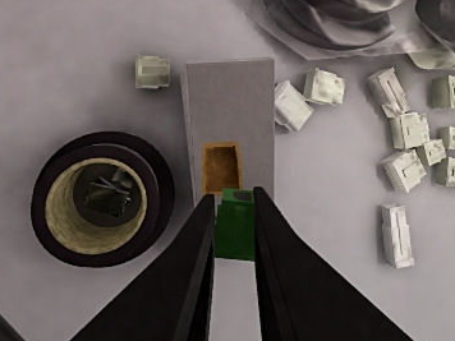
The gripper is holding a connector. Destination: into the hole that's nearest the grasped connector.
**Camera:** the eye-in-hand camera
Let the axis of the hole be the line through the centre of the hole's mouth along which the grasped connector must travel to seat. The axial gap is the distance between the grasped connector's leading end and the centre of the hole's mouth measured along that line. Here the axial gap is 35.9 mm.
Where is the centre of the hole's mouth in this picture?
(221,169)
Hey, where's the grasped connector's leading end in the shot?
(236,215)
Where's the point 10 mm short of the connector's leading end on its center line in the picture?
(237,234)
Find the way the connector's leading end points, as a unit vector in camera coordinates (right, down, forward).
[-0.01, -0.28, 0.96]
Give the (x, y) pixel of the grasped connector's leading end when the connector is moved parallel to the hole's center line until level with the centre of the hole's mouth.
(228,168)
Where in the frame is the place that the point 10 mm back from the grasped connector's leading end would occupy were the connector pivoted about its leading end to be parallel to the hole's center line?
(240,233)
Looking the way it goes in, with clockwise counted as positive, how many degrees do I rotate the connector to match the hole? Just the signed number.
-8.9
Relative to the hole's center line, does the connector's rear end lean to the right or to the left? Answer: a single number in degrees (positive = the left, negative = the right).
5.3
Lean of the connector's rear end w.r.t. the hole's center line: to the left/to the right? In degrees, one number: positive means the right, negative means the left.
-5.3
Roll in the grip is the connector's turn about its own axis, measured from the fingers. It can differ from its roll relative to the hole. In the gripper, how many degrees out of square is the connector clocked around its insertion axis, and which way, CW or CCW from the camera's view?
7.8° CW
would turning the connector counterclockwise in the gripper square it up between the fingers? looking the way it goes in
yes
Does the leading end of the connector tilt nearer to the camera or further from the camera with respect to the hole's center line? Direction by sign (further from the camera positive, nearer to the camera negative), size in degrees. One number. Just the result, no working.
-0.4
